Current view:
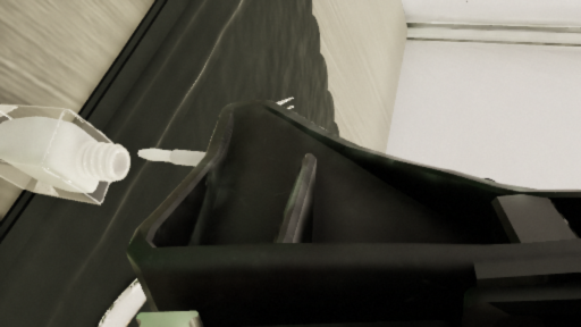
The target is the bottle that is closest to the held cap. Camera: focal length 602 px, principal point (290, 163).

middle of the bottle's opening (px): (120, 163)
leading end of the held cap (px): (140, 153)
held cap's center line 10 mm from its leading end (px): (168, 156)
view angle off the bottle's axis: 54°
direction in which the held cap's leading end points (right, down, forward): [-0.93, -0.09, 0.35]
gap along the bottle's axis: 5.2 mm
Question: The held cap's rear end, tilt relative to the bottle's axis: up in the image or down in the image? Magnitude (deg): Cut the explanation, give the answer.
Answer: 1° up
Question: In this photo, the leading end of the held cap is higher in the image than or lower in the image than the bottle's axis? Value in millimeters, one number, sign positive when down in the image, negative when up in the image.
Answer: -3.9
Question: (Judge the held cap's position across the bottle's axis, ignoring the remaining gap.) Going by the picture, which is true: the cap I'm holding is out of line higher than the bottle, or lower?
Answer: higher
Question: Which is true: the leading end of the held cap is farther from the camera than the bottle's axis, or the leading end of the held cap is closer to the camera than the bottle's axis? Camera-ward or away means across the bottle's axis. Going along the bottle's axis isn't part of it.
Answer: farther
